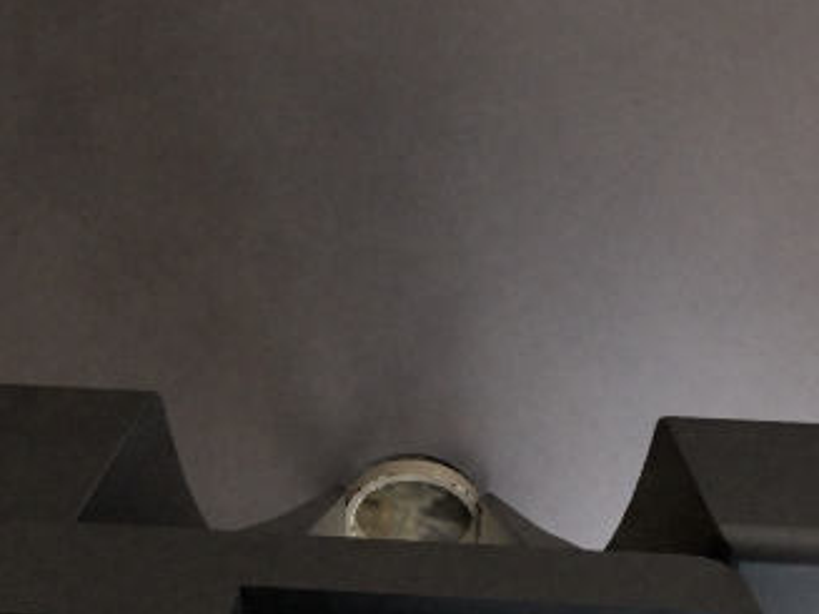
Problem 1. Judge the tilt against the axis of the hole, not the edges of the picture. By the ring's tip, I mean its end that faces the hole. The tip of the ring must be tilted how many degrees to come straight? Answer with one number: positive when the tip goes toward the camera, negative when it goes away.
-4°
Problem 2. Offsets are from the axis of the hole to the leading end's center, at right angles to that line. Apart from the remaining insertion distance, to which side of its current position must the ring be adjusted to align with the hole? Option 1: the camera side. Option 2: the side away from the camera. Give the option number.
2
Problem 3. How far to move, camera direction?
2 mm away from the camera.
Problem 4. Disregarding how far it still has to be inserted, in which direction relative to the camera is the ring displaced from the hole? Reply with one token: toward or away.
toward
